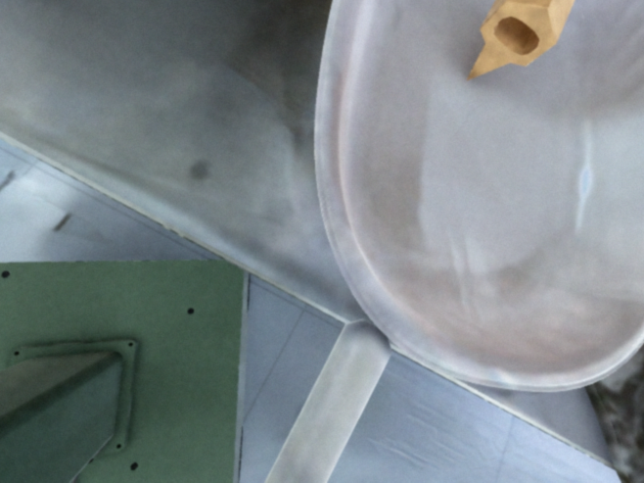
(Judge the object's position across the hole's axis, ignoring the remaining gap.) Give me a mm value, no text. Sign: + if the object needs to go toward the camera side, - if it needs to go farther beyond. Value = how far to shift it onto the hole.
7.8
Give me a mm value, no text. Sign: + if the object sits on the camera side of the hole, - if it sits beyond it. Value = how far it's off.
-7.8
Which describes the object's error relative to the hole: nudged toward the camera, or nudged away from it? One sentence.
It's nudged away from the camera.
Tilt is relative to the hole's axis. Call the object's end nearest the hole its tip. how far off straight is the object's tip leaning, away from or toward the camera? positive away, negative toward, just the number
-2°
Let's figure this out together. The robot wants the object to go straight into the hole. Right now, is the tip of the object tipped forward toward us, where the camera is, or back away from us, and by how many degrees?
Forward toward us, 2 degrees.
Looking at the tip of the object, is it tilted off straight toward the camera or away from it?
Toward
